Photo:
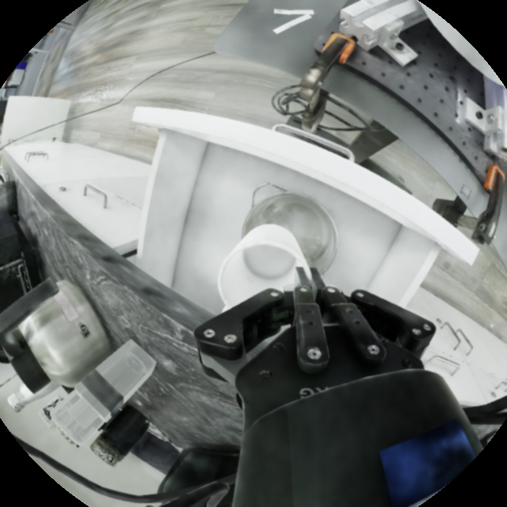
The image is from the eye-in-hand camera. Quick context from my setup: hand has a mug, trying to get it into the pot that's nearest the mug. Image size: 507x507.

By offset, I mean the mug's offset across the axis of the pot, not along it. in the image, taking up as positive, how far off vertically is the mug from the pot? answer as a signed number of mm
-7 mm

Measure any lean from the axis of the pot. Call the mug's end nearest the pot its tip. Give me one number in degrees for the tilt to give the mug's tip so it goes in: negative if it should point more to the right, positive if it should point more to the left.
-10°

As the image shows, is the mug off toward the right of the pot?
No

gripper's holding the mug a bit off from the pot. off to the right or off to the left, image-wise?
to the left
